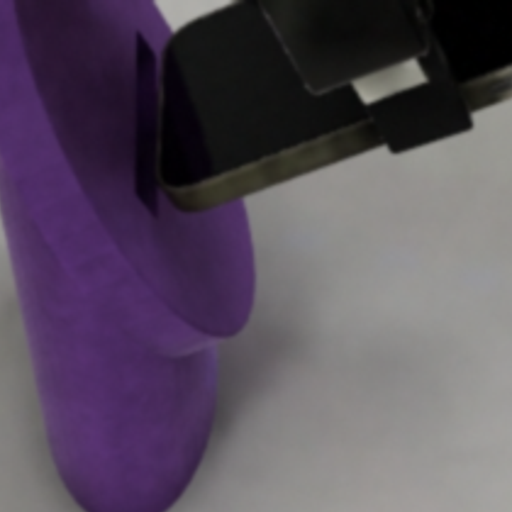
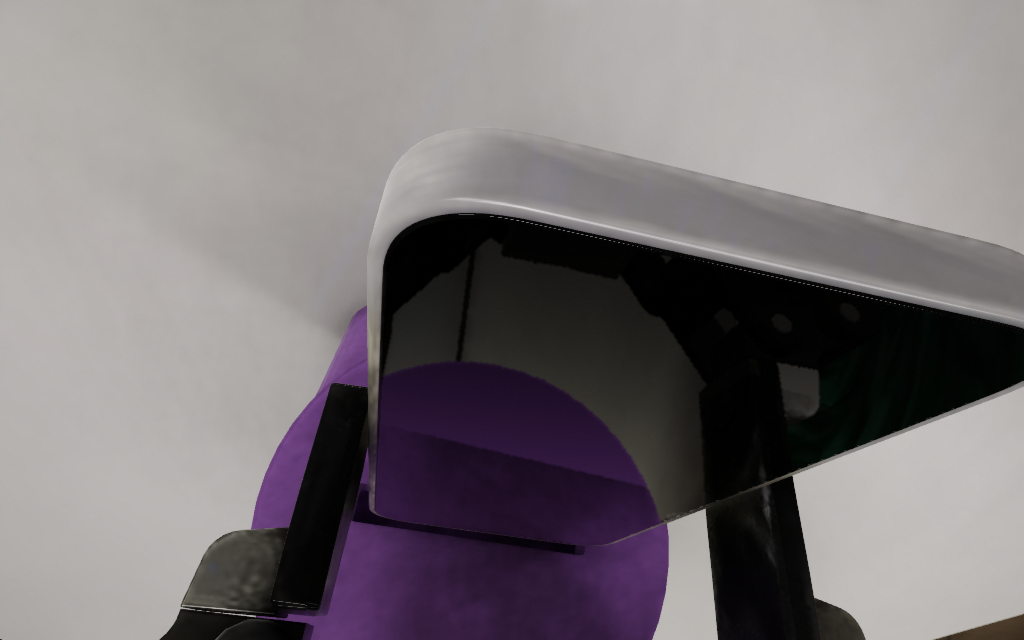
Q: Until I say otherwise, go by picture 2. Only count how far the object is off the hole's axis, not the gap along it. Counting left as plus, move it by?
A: 5.3 mm
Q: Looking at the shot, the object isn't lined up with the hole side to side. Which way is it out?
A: Right
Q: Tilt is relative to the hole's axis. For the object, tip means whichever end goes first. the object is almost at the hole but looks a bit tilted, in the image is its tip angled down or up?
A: its tip is angled down.
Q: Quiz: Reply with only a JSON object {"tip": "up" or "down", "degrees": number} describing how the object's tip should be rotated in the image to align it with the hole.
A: {"tip": "up", "degrees": 1.9}
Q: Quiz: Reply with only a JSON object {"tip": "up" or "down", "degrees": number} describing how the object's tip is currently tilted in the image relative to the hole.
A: {"tip": "down", "degrees": 1.9}
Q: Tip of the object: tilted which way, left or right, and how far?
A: 3.2° to the left
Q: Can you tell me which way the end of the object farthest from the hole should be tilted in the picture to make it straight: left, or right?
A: Left
